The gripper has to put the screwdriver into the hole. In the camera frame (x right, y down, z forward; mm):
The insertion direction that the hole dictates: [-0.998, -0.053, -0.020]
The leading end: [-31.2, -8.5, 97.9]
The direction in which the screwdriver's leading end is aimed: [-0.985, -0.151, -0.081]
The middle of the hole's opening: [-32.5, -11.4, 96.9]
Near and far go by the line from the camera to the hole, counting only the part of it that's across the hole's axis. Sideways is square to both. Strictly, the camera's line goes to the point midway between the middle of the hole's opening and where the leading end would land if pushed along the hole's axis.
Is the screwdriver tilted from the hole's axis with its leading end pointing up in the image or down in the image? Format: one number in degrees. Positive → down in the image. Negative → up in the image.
-6

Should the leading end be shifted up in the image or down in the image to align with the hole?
Up

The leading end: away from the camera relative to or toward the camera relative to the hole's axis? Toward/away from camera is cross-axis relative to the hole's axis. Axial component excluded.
Away

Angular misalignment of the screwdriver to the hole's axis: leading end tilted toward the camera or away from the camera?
Toward
